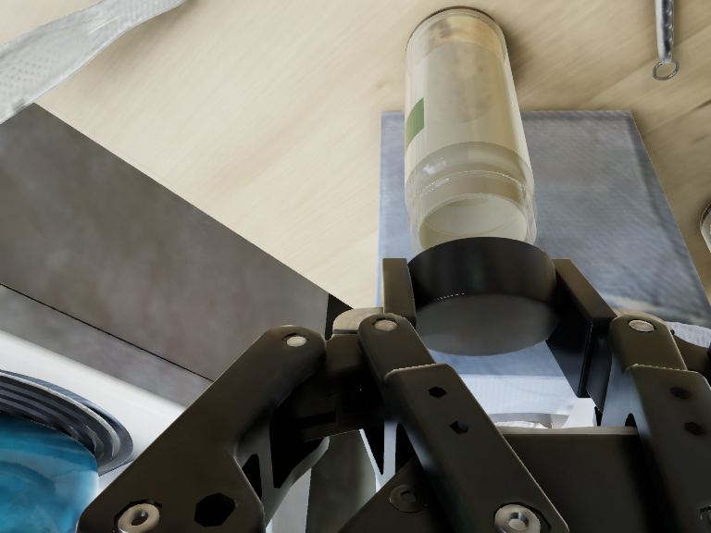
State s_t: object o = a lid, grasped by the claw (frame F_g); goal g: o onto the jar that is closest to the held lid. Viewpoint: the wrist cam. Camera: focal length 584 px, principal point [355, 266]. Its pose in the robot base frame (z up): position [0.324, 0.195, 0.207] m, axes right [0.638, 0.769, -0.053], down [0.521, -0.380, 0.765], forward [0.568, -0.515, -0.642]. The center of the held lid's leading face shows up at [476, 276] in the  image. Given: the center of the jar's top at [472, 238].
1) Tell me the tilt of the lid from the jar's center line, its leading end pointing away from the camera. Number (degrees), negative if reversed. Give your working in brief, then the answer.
Leading end at [476, 276]
10 mm back along its center line: [479, 308]
If it were straight, that would be at [479, 305]
The difference has a component of 3.6 px further from the camera
At about 2.19 px/mm, that's 3.6 / 2.19 = 1.6 mm
Its back end leans asin(1.6 / 10) = 9° that way, so its leading end points nearer to the camera
=> -9
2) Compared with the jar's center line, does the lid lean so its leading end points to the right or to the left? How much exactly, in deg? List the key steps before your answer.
Leading end at [476, 276]
10 mm back along its center line: [479, 308]
If it were straight, that would be at [479, 305]
The difference has a component of 0.8 px to the left
At about 3.8 px/mm, that's 0.8 / 3.8 = 0.2 mm
Its back end leans asin(0.2 / 10) = 1° that way, so its leading end points to the right
=> Right, 1 deg
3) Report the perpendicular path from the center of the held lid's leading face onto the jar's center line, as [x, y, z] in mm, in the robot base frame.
[0.0, -0.1, 0.0]
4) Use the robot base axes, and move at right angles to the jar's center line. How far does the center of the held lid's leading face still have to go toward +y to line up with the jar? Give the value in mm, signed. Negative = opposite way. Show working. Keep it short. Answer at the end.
Move to the right ≈ -0.1 mm, along [0.46, 0.89, 0.00]
Move further from the camera ≈ 0.0 mm, along [0.89, -0.46, 0.00]
y: -0.1 × 0.89 + 0.0 × -0.46 = -0.1 mm
=> -0.1
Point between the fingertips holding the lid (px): [470, 288]
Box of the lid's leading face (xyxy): [402, 235, 554, 309]
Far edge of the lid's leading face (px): [480, 309]
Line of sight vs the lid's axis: 61 deg
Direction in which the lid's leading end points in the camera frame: [0.04, -0.86, 0.51]
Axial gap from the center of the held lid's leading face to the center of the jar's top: 14.5 mm
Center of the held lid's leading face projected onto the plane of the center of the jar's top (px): [472, 238]
